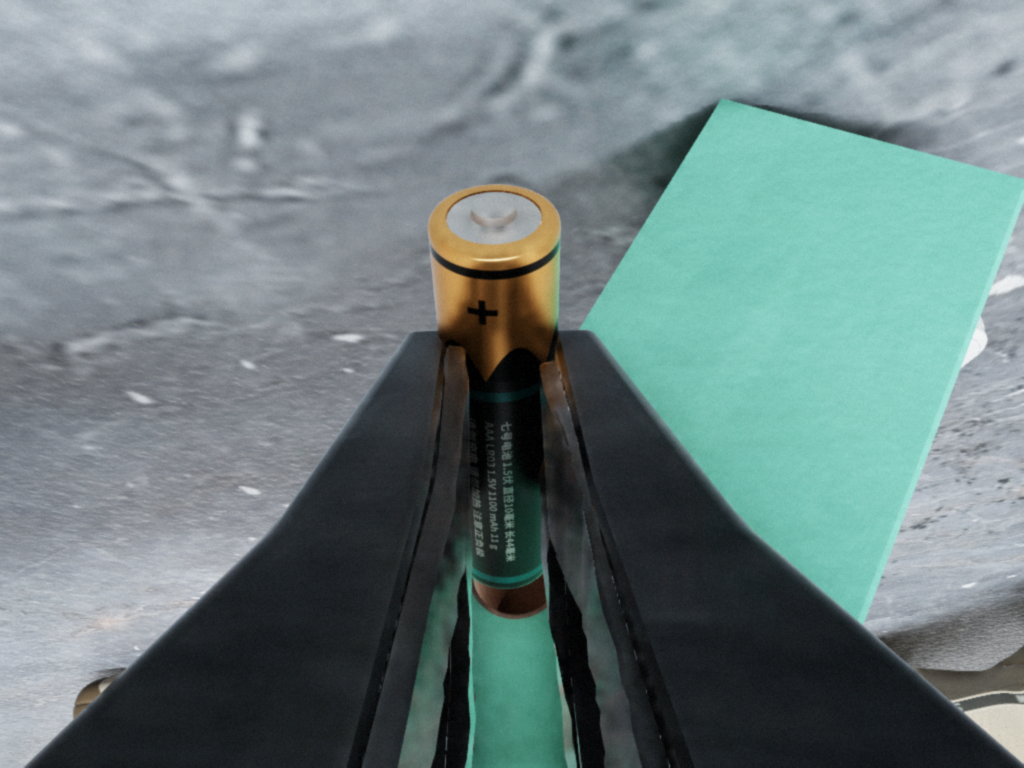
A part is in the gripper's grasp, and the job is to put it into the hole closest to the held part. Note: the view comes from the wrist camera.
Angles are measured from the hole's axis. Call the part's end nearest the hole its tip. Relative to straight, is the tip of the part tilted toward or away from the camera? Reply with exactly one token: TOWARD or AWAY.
TOWARD
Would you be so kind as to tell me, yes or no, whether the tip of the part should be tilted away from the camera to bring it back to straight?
Yes
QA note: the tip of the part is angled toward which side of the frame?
Left
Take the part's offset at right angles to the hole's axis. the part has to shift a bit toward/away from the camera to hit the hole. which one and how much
away, 1.9 mm
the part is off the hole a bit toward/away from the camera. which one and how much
toward, 1.9 mm
